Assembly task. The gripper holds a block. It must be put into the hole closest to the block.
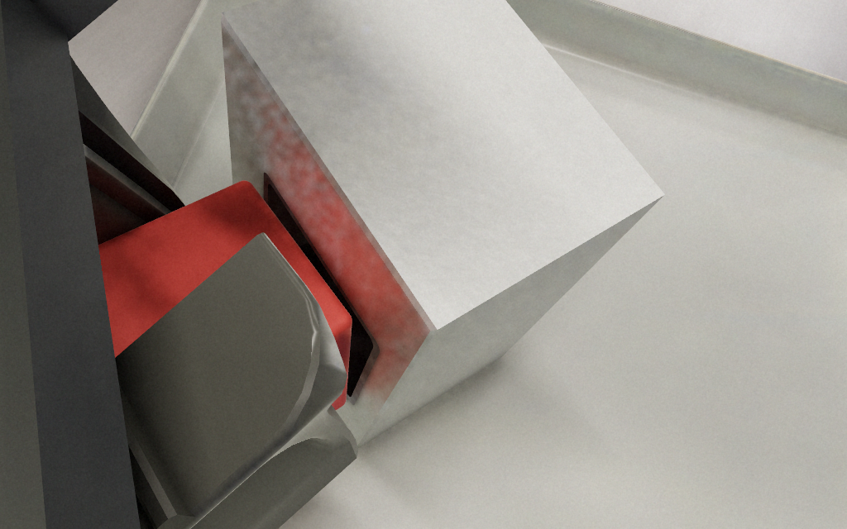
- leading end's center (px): (301, 296)
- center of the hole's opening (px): (312, 299)
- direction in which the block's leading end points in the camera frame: [0.80, -0.45, 0.40]
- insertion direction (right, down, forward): [0.81, -0.44, 0.39]
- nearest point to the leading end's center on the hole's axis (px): (301, 305)
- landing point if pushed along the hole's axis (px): (313, 290)
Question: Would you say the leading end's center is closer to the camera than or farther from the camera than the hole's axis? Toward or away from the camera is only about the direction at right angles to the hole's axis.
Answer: closer
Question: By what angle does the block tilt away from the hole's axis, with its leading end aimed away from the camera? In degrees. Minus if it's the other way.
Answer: 1
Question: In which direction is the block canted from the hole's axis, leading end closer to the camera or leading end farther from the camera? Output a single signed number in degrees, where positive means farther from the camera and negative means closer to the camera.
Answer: 1
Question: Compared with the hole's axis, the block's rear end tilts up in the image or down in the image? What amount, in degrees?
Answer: 1 degree down
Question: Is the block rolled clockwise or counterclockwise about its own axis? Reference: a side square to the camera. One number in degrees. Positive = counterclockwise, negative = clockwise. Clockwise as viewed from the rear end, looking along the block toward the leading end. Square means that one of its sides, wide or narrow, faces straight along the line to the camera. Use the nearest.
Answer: 27
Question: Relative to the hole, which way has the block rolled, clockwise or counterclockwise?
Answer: counterclockwise
